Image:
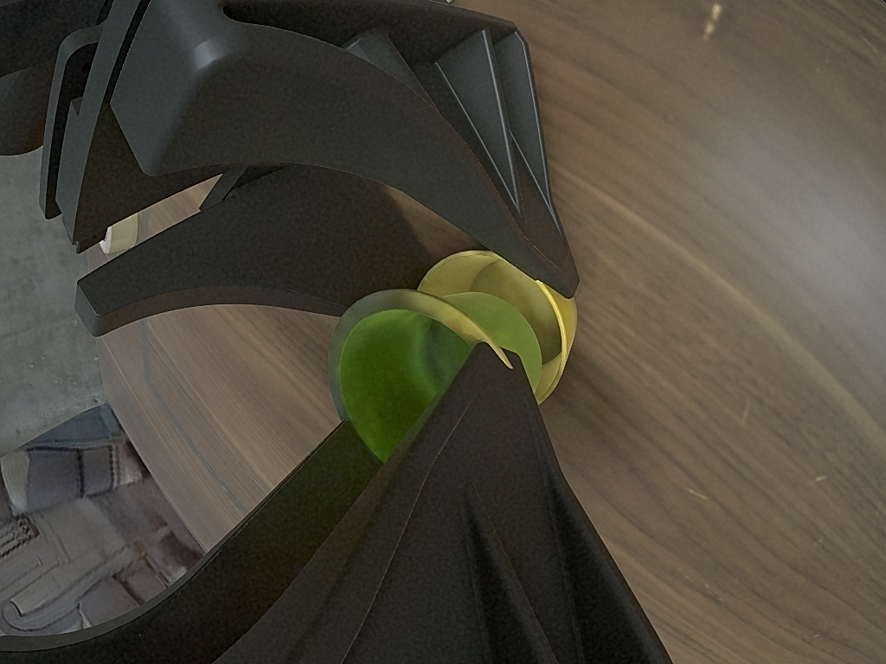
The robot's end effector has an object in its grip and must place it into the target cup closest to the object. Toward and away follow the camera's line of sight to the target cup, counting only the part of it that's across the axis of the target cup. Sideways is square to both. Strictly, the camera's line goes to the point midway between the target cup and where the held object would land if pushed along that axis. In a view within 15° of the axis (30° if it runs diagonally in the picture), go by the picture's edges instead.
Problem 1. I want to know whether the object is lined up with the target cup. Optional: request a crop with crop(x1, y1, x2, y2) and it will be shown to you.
crop(360, 200, 650, 490)
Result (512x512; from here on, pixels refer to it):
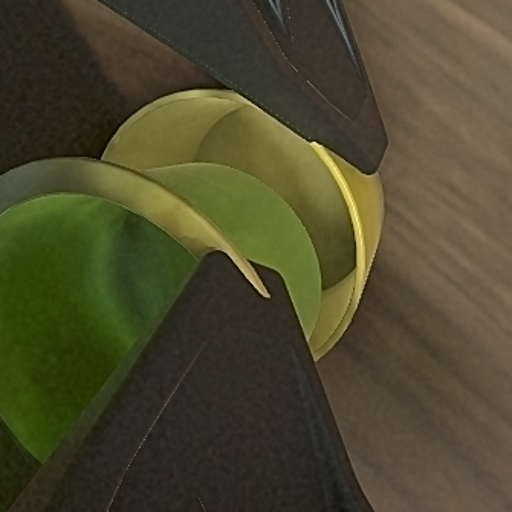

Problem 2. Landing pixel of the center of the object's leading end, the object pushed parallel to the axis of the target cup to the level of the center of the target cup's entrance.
(215, 272)

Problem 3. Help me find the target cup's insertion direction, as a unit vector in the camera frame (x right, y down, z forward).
[0.53, -0.29, 0.79]

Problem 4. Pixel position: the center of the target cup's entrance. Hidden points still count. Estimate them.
(215, 243)

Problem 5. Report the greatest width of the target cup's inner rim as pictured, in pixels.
291 px

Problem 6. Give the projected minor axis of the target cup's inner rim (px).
242 px

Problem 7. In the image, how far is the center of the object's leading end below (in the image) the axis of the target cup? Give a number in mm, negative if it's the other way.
4.0

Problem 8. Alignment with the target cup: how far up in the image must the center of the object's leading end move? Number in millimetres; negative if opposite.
4.0

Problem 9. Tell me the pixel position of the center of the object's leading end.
(213, 273)

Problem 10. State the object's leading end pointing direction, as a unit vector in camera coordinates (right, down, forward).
[0.52, -0.31, 0.80]

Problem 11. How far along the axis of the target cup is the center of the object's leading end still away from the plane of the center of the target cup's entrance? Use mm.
0.7 mm

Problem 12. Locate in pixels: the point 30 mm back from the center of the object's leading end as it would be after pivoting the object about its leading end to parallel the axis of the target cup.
(112, 346)

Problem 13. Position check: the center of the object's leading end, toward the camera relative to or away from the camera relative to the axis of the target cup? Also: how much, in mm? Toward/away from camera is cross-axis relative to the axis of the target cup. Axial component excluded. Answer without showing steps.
away, 3.3 mm

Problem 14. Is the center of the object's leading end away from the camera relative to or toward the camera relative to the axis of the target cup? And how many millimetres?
away, 3.3 mm

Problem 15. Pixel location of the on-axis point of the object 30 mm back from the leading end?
(115, 349)

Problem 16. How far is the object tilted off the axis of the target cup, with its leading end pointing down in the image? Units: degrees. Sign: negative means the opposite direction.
-1.1

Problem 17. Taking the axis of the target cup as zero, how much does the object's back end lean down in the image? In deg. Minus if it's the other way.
1.1
